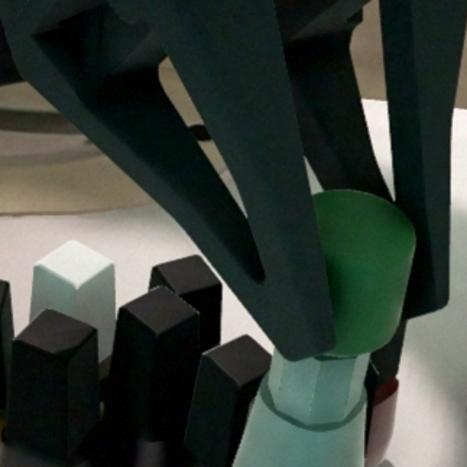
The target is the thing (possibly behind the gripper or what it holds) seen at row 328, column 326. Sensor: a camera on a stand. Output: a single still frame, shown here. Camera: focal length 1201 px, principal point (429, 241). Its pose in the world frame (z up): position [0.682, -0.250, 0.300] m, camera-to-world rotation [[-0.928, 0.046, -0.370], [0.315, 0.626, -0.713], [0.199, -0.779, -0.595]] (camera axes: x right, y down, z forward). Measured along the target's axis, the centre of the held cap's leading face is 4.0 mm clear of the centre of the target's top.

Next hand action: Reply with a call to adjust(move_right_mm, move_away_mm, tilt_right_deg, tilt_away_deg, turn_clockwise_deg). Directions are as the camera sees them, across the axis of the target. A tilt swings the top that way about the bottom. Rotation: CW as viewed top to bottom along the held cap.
adjust(-1.4, 1.3, 1, -1, 0)
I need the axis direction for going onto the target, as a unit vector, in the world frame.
[0.00, 0.00, -1.00]
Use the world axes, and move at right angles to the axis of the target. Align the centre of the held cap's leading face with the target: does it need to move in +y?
No
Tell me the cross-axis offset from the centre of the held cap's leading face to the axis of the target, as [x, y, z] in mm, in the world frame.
[0.8, -1.7, 0.0]
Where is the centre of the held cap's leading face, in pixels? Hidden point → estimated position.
(336, 318)
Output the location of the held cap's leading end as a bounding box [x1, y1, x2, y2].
[274, 279, 396, 360]
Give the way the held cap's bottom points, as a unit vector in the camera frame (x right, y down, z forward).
[-0.17, 0.79, 0.59]
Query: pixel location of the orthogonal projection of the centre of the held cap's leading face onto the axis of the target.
(329, 312)
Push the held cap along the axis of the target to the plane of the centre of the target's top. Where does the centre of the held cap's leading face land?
(332, 334)
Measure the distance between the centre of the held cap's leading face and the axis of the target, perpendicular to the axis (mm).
1.9 mm
